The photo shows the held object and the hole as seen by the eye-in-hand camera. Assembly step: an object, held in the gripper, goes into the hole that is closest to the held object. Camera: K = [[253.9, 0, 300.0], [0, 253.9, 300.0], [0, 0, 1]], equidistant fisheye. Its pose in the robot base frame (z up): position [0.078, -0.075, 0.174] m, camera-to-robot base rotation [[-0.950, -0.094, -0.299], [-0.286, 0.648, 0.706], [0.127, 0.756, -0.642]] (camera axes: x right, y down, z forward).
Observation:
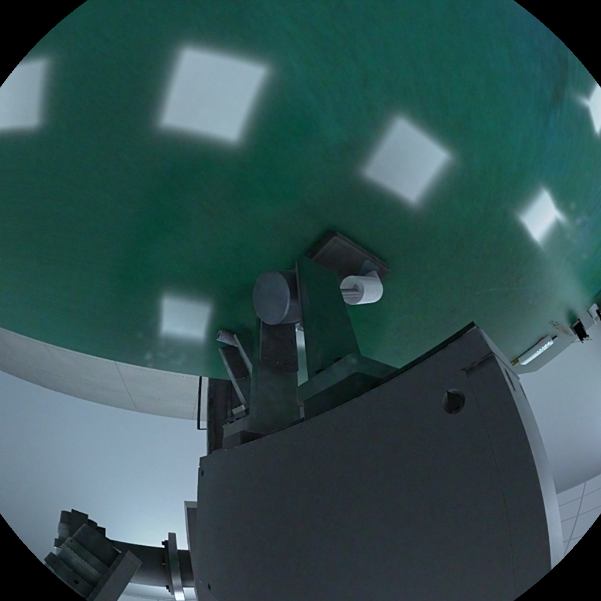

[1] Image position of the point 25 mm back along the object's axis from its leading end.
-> [338, 294]
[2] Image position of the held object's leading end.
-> [354, 293]
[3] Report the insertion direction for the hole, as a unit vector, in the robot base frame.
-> [-0.85, 0.31, -0.43]
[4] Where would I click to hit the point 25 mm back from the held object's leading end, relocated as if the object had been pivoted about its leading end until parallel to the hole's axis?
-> [338, 294]
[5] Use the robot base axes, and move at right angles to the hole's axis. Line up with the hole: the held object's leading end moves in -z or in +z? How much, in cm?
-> 0.4 cm -z
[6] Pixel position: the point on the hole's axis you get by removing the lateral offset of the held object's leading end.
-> [351, 290]
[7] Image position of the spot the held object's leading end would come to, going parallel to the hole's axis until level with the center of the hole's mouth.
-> [355, 293]
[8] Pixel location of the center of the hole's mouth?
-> [351, 290]
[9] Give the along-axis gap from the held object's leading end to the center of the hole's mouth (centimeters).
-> 0.0
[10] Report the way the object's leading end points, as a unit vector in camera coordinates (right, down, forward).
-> [0.66, -0.04, 0.75]
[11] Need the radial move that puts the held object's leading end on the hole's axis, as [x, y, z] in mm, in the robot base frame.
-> [2.0, 0.4, -3.7]
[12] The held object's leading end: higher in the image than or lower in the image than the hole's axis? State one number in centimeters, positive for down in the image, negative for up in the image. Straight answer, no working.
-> 0.3
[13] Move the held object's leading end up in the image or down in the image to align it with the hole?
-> up
